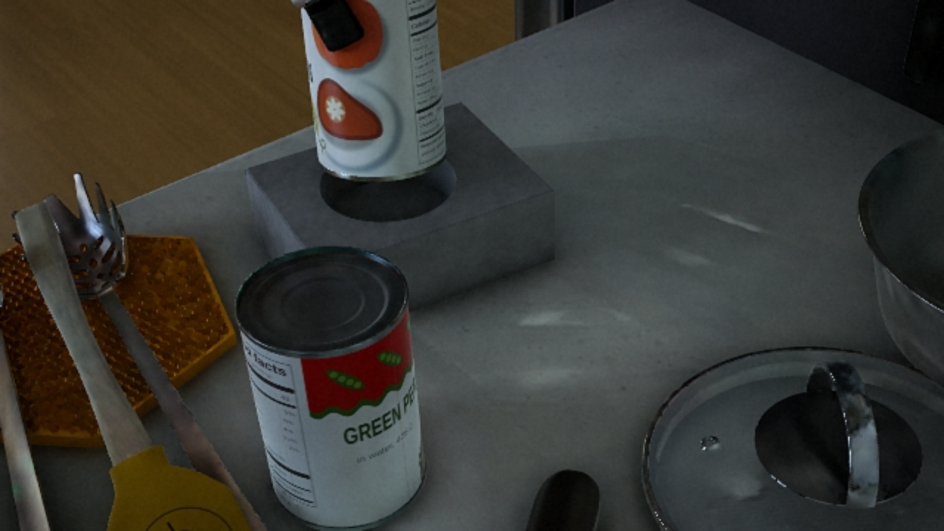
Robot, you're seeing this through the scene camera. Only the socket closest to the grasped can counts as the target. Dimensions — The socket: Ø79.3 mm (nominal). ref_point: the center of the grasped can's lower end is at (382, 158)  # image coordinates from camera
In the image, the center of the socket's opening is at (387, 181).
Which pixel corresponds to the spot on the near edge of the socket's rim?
(391, 221)

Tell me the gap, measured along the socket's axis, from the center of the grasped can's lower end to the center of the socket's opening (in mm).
10.8

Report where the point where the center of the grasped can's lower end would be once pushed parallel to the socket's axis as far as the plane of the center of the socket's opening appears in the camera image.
(384, 173)

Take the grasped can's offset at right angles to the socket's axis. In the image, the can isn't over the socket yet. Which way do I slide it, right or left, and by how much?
Right, 1.5 mm

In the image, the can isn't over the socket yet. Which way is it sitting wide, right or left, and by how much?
Left, 1.5 mm

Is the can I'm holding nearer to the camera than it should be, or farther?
It's farther than it should be.

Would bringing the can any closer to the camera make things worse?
No

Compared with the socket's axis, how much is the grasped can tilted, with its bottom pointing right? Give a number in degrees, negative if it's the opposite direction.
-1

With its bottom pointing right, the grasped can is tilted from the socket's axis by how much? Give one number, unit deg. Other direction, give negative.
-1

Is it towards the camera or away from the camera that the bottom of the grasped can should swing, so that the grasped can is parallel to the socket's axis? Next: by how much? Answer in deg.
11° away

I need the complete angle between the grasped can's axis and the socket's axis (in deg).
11
